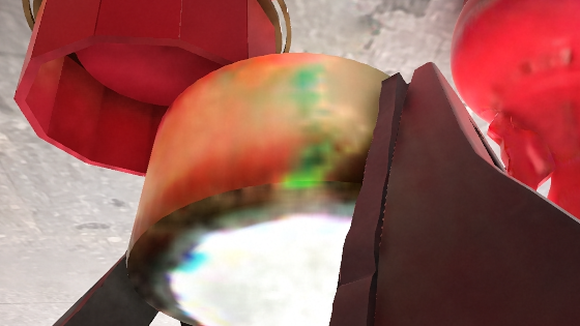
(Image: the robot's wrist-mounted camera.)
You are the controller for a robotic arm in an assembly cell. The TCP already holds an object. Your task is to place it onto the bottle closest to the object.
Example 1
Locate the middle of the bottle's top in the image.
(157, 122)
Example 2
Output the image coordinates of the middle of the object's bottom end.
(297, 158)
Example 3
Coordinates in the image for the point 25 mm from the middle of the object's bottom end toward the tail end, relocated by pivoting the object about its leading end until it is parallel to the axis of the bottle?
(307, 309)
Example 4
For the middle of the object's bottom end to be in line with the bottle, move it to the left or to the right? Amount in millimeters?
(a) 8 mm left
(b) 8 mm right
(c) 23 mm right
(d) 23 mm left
d
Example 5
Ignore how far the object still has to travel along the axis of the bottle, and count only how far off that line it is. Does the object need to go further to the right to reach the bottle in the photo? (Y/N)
N
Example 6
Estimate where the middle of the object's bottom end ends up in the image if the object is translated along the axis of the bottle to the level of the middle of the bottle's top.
(295, 126)
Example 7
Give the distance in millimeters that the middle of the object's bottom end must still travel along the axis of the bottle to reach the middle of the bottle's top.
6 mm
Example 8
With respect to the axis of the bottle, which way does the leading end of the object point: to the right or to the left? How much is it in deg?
Right, 2°
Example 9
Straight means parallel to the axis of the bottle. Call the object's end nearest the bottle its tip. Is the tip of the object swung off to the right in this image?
Yes.
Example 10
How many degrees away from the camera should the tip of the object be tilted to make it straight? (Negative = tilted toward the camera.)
-10°
